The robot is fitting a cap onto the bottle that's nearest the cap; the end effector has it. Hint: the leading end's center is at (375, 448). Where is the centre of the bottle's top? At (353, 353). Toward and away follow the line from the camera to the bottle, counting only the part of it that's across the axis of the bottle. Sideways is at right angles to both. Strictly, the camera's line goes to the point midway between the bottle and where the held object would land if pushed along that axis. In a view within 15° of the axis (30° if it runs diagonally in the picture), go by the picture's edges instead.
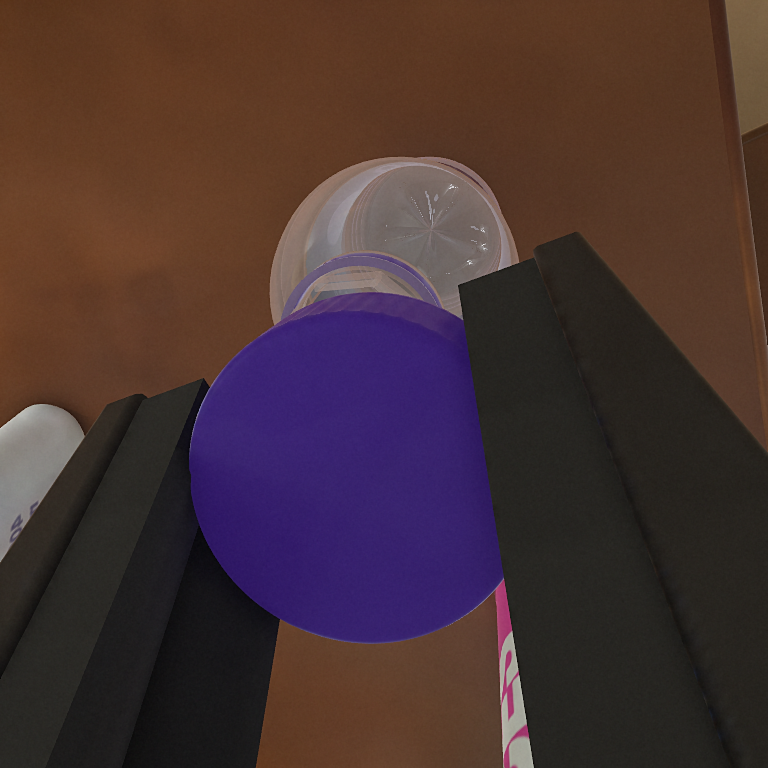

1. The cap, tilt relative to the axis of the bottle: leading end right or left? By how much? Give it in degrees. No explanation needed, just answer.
right, 4°
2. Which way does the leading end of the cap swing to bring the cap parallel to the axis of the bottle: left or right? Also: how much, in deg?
left, 4°
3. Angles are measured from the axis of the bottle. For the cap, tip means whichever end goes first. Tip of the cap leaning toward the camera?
No
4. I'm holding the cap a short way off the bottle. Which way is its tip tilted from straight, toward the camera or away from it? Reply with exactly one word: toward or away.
away
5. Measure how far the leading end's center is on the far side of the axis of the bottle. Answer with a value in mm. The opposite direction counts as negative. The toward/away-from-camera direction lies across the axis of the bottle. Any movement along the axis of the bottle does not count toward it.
-8
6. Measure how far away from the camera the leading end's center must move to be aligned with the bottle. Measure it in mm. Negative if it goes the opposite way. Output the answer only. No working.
8
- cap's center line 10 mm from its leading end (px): (356, 483)
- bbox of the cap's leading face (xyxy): [225, 292, 533, 590]
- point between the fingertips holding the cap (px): (367, 419)
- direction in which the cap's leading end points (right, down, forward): [0.16, -0.23, 0.96]
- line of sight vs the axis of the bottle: 18°
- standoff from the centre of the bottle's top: 50 mm
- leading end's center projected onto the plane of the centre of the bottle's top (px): (414, 335)
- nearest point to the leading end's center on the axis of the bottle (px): (277, 474)
